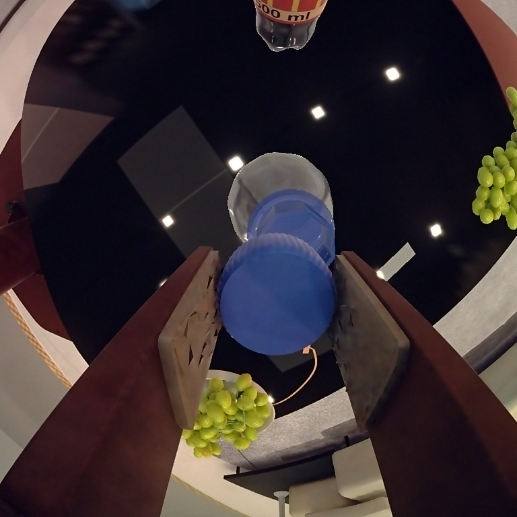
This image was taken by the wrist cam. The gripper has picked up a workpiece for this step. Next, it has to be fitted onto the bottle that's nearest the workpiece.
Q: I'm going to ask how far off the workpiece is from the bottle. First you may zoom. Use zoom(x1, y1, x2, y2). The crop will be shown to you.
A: zoom(120, 180, 350, 410)
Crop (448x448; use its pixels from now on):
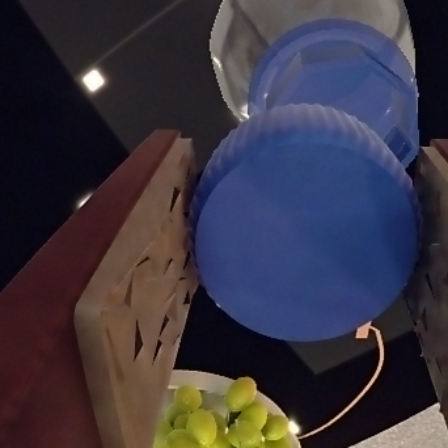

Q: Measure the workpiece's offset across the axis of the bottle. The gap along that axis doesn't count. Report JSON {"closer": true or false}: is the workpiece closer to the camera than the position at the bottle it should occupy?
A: {"closer": false}

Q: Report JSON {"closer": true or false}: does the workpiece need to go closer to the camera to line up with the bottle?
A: {"closer": true}

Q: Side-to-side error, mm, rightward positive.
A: -8 mm

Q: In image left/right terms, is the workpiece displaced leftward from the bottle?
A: Yes

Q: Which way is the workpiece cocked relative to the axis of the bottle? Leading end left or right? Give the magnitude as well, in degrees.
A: left, 2°

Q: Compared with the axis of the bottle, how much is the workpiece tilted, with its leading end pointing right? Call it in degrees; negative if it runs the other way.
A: -2

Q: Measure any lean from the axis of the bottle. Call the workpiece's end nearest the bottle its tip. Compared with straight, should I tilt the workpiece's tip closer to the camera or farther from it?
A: Closer to the camera.
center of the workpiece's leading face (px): (301, 203)
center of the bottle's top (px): (344, 134)
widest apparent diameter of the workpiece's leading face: 200 px
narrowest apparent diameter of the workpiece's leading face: 186 px
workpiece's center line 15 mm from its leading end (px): (307, 248)
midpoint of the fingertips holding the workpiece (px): (303, 214)
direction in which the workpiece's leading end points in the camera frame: [0.02, -0.27, 0.96]
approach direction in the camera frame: [0.02, -0.36, 0.93]
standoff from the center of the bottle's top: 6 mm
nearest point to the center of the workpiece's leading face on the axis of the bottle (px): (349, 146)
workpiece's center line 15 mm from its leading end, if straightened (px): (306, 258)
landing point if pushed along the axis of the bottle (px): (300, 187)
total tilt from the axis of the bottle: 6°
